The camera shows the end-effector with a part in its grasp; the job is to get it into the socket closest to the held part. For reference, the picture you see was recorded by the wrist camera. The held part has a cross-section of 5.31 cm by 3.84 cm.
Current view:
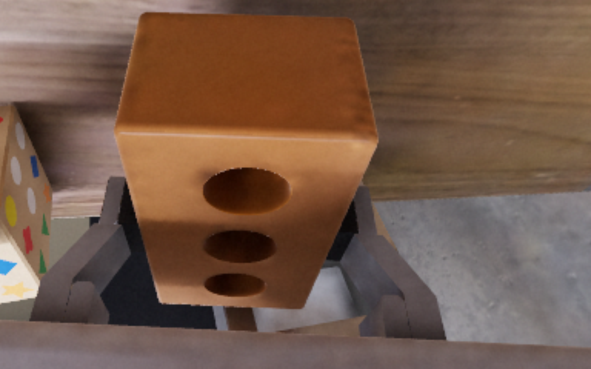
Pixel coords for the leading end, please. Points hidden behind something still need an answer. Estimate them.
(232, 258)
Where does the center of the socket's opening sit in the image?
(312, 274)
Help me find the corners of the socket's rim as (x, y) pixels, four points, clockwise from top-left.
(235, 241), (357, 223), (397, 309), (258, 334)
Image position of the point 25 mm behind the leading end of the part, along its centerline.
(234, 228)
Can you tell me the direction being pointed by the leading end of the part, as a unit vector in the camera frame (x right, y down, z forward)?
[0.00, 0.59, 0.81]
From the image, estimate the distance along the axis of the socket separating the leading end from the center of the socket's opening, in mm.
13.9
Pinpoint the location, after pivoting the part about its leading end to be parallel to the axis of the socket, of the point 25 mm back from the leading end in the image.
(235, 222)
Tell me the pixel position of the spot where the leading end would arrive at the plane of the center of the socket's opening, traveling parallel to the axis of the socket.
(230, 276)
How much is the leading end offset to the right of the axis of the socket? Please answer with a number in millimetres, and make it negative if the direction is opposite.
-32.2
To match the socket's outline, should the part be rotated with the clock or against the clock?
against
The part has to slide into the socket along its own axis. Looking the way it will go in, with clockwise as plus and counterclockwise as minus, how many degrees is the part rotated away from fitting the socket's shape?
+13°
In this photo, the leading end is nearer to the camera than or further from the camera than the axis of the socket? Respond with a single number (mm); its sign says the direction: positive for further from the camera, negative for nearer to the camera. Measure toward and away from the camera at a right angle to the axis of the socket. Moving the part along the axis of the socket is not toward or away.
-10.3
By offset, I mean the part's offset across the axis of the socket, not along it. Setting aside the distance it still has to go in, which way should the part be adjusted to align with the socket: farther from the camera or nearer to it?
Farther
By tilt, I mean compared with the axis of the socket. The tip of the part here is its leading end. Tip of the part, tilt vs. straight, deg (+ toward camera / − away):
-6°
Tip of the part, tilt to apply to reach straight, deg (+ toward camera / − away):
6°
